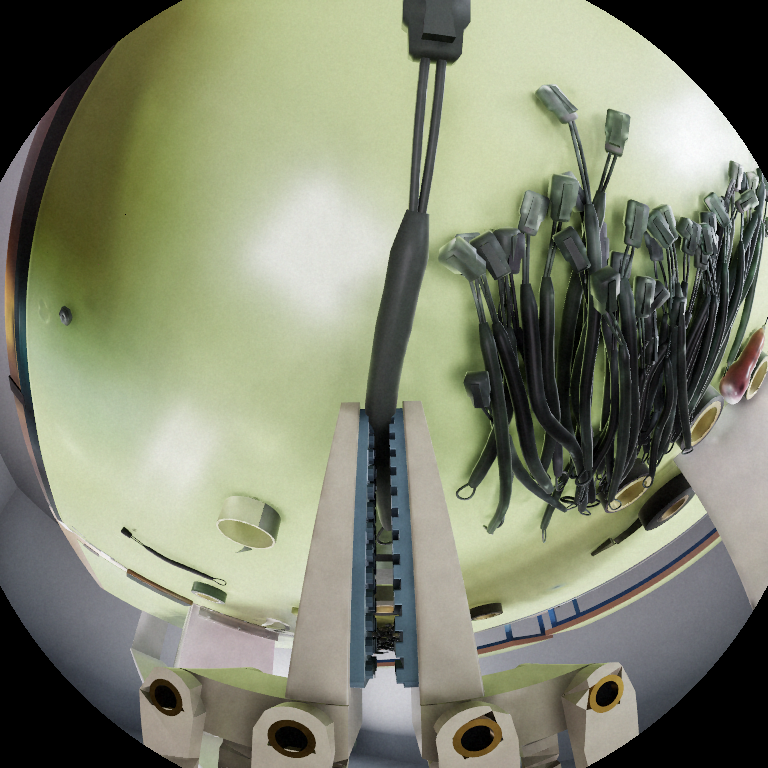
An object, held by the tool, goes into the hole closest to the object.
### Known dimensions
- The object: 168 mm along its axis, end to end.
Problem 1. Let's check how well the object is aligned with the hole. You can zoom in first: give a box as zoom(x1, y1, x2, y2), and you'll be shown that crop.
zoom(330, 470, 430, 570)
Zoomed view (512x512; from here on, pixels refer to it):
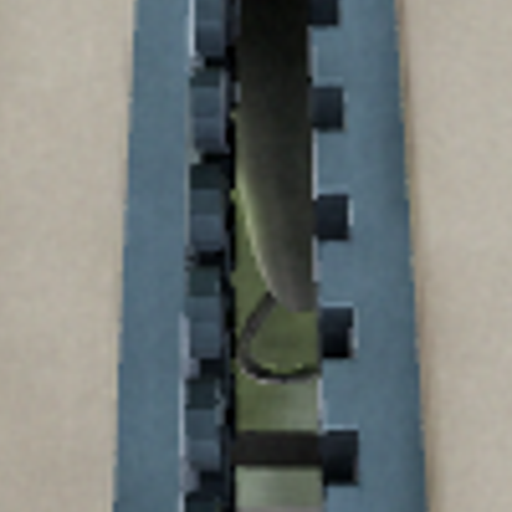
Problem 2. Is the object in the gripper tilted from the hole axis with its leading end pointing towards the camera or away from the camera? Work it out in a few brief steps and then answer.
If it were straight, the object would be seen about 26° from end-on
It's seen about 19° from end-on
Its back end leans 26 - 19 = 7° towards the camera, so its leading end points away from the camera
Answer: Away
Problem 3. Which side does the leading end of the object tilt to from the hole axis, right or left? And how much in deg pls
0°
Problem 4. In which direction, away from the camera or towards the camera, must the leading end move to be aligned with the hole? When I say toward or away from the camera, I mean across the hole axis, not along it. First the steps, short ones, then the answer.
Leading end at (284, 378), hole at (278, 449)
Gap along the axis ≈ 2.5 mm
Pushed straight in, it lands at (282, 390)
Its miss has a component of 59.2 px away from the camera
Scale that way ≈ 9.77 px/mm
Offset = 59.2 / 9.77 = 6.1 mm
Answer: Towards
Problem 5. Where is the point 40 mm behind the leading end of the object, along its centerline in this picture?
(300, 186)
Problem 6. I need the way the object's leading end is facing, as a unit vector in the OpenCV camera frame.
[-0.02, 0.76, 0.64]
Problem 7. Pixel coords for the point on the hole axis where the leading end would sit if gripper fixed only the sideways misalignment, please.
(279, 438)
